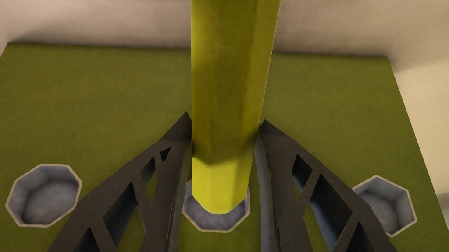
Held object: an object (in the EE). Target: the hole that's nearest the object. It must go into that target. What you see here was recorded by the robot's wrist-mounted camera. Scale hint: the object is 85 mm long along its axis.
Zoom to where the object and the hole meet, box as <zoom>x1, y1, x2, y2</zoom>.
<zoom>130, 20, 360, 250</zoom>
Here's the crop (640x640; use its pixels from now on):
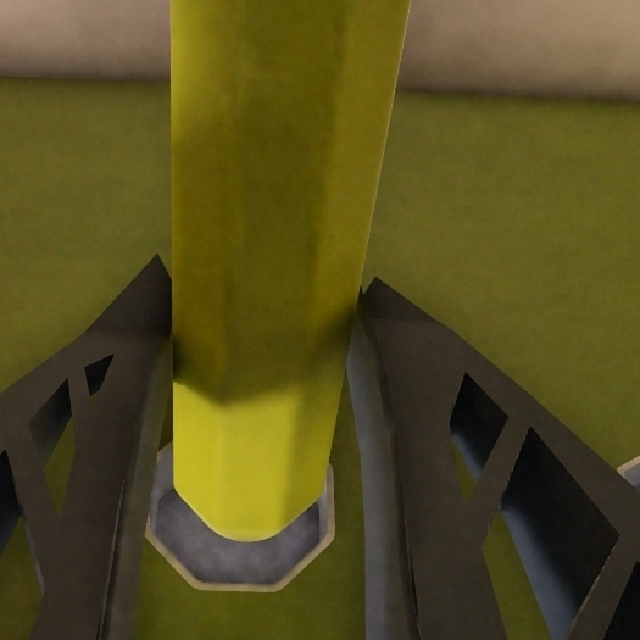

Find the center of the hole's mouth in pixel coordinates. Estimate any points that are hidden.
[239, 498]

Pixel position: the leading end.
[246, 498]

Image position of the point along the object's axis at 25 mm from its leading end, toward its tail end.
[257, 366]

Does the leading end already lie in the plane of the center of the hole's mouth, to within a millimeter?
yes

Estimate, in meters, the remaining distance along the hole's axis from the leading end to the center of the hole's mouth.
0.0008 m

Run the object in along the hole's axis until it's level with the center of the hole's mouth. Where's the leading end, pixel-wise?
[246, 500]

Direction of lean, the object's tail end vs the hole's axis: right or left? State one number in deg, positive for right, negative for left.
+1

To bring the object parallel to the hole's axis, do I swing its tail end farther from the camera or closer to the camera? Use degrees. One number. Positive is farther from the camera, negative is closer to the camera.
-8

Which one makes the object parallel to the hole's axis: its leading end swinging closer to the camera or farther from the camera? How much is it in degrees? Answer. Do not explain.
8 degrees farther

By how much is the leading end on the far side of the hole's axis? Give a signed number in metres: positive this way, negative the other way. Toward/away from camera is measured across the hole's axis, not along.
-0.0002

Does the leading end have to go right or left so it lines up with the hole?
left

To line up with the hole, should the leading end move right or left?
left
